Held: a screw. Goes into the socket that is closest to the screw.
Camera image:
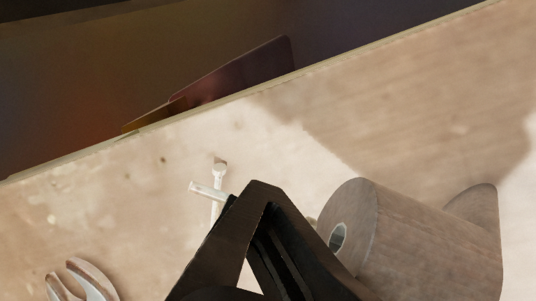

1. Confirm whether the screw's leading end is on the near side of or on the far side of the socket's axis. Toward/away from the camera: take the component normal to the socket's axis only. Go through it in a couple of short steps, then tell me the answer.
Leading end at [312, 228], socket at [336, 239]
Gap along the axis ≈ 11.5 mm
Pushed straight in, it lands at [344, 240]
Its miss has a component of 7.8 px to the near side
Scale that way ≈ 1.37 px/mm
Offset = 7.8 / 1.37 = 5.7 mm
So: Near side
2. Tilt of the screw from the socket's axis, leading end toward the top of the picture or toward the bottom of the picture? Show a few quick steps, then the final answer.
Leading end at [312, 228]
30 mm back along its center line: [222, 197]
If it were straight, that would be at [223, 194]
The difference has a component of 2.8 px toward the bottom of the picture
At about 3.41 px/mm, that's 2.8 / 3.41 = 0.8 mm
Its back end leans asin(0.8 / 30) = 2° that way, so its leading end points toward the top of the picture
So: Up
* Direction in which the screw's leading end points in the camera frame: [0.91, 0.35, 0.25]
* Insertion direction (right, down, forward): [0.89, 0.37, 0.25]
